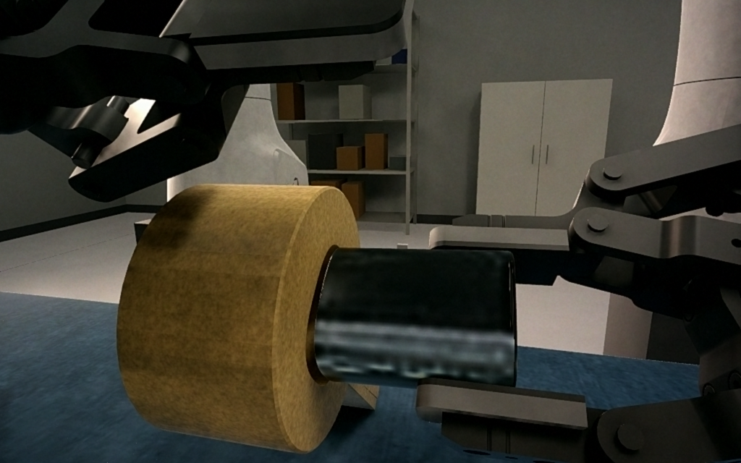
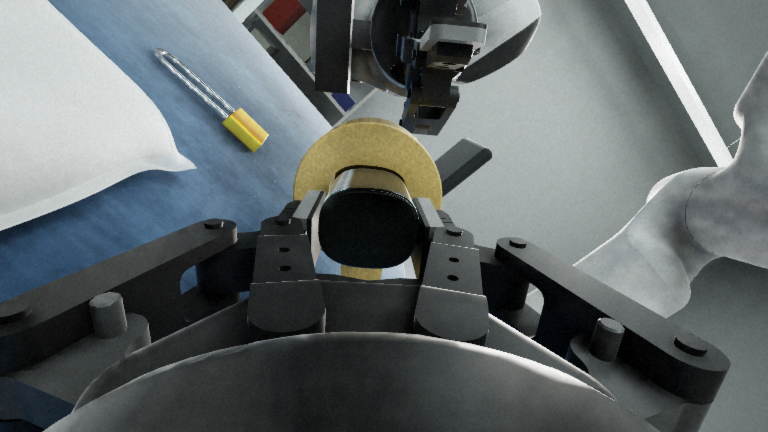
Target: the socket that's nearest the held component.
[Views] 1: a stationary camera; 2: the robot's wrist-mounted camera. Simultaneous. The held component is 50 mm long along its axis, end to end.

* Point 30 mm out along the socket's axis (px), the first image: [432, 322]
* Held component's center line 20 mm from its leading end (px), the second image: [368, 210]
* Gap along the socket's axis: 1.9 mm
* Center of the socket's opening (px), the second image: [367, 198]

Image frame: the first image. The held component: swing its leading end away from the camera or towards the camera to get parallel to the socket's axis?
Towards

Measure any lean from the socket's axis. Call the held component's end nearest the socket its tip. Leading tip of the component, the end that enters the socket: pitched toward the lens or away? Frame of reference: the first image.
Away
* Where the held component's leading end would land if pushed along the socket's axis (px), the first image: [331, 312]
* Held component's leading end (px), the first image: [337, 312]
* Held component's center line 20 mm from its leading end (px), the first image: [403, 316]

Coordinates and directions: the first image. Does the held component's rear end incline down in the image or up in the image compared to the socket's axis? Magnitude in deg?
2° up

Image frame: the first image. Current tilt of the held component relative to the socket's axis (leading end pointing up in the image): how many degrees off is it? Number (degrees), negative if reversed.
-2
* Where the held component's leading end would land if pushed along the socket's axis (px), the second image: [368, 199]

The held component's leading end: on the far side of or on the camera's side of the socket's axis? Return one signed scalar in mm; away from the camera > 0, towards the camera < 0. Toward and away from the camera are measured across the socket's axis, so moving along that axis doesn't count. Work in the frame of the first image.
0.5
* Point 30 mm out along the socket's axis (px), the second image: [366, 217]
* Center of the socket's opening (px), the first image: [330, 313]
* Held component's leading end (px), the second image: [368, 200]

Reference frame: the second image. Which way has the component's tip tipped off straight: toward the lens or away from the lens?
Away from the lens, by 3°.

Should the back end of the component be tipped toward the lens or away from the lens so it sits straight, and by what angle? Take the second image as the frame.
Away from the lens, 3°
